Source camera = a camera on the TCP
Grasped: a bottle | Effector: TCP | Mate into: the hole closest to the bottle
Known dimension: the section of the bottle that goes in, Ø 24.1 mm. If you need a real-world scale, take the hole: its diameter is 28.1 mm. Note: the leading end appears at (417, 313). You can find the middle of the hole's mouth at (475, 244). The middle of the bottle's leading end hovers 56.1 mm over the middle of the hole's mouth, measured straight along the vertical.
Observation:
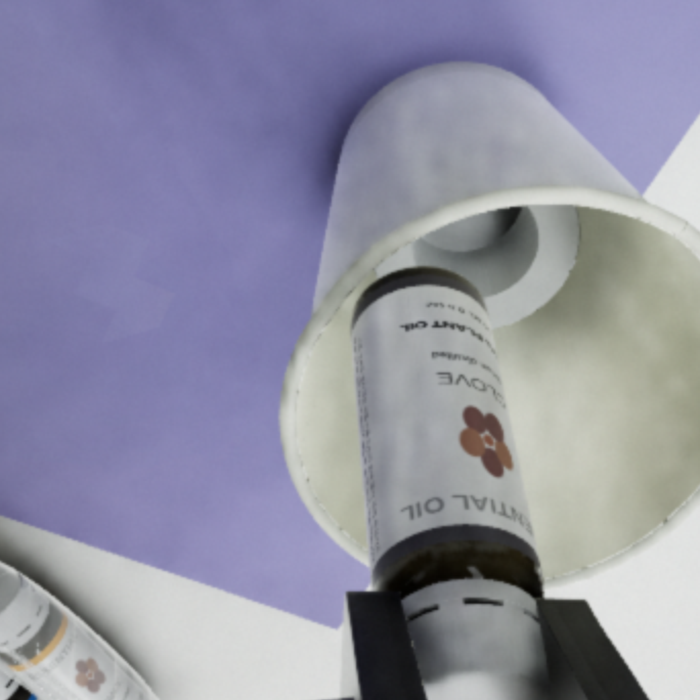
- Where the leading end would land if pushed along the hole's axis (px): (397, 177)
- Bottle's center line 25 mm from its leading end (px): (432, 418)
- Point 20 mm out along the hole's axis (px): (486, 289)
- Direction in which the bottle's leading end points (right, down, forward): [-0.04, -0.69, 0.72]
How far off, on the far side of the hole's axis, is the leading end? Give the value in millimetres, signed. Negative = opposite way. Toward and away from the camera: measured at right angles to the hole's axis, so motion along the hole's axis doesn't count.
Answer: -19.7
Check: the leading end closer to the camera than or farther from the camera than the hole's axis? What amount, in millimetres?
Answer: 19.7 mm closer
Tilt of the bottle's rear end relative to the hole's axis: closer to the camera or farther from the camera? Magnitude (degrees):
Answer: 10.9° farther
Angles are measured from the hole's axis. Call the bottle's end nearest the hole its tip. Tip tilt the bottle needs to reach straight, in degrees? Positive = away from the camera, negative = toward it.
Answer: +10.9°
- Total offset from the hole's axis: 23.9 mm
